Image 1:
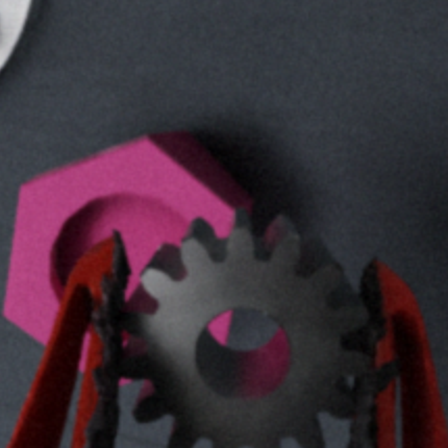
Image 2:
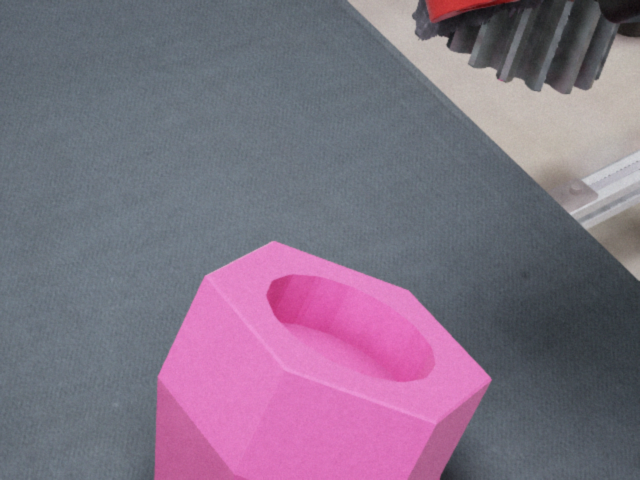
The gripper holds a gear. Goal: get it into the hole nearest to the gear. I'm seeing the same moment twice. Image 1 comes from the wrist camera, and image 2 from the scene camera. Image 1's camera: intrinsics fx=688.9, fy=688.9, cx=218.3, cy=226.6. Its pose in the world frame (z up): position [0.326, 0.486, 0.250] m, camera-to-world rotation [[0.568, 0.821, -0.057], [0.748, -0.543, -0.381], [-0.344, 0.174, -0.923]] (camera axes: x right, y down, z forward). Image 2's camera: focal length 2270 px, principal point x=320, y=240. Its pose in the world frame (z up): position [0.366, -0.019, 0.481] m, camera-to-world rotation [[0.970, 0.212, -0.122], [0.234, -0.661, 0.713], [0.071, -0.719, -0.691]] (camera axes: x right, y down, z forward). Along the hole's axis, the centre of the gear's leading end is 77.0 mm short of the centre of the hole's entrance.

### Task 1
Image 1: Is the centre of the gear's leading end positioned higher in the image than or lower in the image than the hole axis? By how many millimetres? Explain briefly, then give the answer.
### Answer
Leading end at x=243, y=313, hole at x=127, y=268
Gap along the axis ≈ 77.0 mm
Pushed straight in, it lands at x=204, y=240
Its miss has a component of 26.0 px toward the top of the picture
Scale that way ≈ 3.19 px/mm
Offset = 26.0 / 3.19 = 8.2 mm
Answer: higher, 8.2 mm
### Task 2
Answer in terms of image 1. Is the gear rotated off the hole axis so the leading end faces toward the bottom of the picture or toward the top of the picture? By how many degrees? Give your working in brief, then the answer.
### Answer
Leading end at x=243, y=313
20 mm back along its center line: x=243, y=344
If it were straight, that would be at x=261, y=348
The difference has a component of 3.7 px toward the top of the picture
At about 5.62 px/mm, that's 3.7 / 5.62 = 0.7 mm
Its back end leans asin(0.7 / 20) = 2° that way, so its leading end points toward the bottom of the picture
Answer: down, 2 degrees
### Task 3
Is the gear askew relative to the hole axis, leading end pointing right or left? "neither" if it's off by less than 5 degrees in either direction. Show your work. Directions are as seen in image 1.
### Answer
Leading end at x=243, y=313
20 mm back along its center line: x=243, y=344
If it were straight, that would be at x=261, y=348
The difference has a component of 17.8 px left
At about 5.81 px/mm, that's 17.8 / 5.81 = 3.1 mm
Its back end leans asin(3.1 / 20) = 9° that way, so its leading end points right
Answer: right
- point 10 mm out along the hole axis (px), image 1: x=127, y=276
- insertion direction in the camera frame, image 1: [-0.12, -0.17, 0.98]
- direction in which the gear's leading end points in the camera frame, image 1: [0.03, -0.14, 0.99]
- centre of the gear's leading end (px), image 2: x=517, y=52
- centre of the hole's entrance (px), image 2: x=351, y=326
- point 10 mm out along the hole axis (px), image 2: x=367, y=294
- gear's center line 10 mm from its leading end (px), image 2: x=530, y=17
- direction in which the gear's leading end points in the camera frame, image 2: [-0.28, 0.83, 0.48]
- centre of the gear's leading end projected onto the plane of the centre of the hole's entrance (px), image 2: x=389, y=303
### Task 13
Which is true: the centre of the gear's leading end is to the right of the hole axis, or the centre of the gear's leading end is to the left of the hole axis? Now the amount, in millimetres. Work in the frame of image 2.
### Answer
right, 6.2 mm
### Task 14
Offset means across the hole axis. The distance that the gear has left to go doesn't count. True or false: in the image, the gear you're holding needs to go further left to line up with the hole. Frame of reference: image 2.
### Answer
True
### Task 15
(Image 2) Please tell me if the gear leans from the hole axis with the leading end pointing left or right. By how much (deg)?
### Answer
right, 6 degrees
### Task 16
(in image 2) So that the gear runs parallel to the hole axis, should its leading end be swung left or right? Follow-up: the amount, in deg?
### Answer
left, 6 degrees
